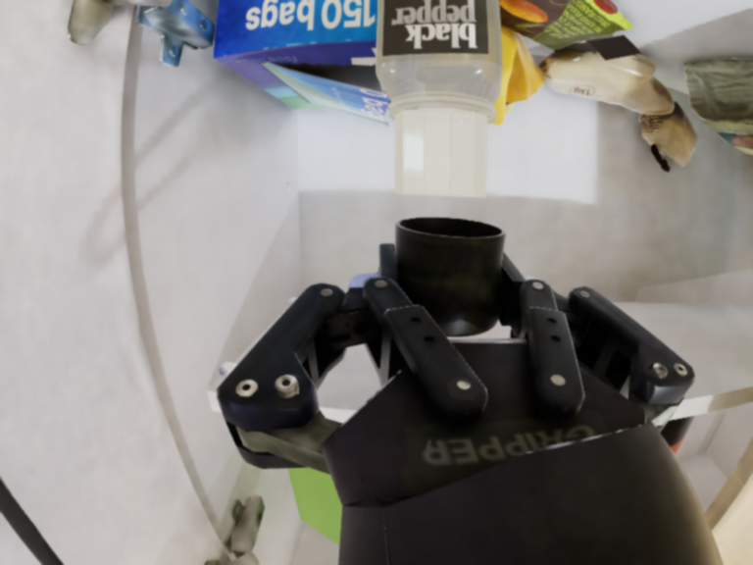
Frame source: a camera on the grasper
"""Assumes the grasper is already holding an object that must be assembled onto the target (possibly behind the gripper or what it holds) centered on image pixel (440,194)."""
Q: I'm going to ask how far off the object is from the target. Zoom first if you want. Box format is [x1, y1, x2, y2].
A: [350, 130, 570, 350]
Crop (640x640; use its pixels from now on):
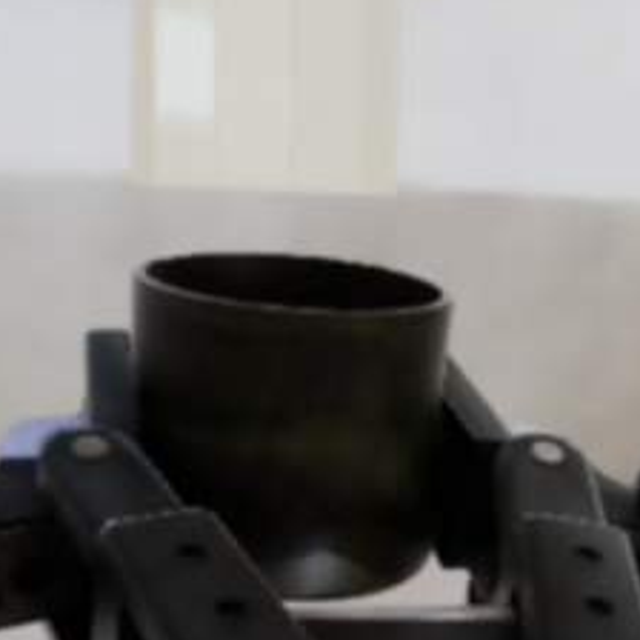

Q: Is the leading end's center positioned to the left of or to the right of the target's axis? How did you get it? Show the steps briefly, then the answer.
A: Leading end at [294, 277], target at [264, 186]
Gap along the axis ≈ 12.4 mm
Pushed straight on, it lands at [297, 191]
Its miss has a component of 33.3 px to the right
Scale that way ≈ 6.72 px/mm
Offset = 33.3 / 6.72 = 5.0 mm
Answer: right

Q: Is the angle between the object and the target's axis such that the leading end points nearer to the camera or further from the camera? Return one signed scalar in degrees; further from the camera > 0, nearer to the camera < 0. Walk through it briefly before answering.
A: Leading end at [294, 277]
30 mm back along its center line: [279, 472]
If it were straight, that would be at [283, 477]
The difference has a component of 3.6 px further from the camera
At about 2.01 px/mm, that's 3.6 / 2.01 = 1.8 mm
Its tail end leans asin(1.8 / 30) = 3° that way, so its leading end points nearer to the camera
Answer: -3

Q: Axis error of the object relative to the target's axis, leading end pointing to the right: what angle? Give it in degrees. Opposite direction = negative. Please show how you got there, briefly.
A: Leading end at [294, 277]
30 mm back along its center line: [279, 472]
If it were straight, that would be at [283, 477]
The difference has a component of 4.3 px to the left
At about 6.6 px/mm, that's 4.3 / 6.6 = 0.7 mm
Its tail end leans asin(0.7 / 30) = 1° that way, so its leading end points to the right
Answer: 1

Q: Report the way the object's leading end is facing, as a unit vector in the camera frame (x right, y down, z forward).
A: [0.01, -0.94, -0.34]

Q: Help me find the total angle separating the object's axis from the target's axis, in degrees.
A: 4 deg
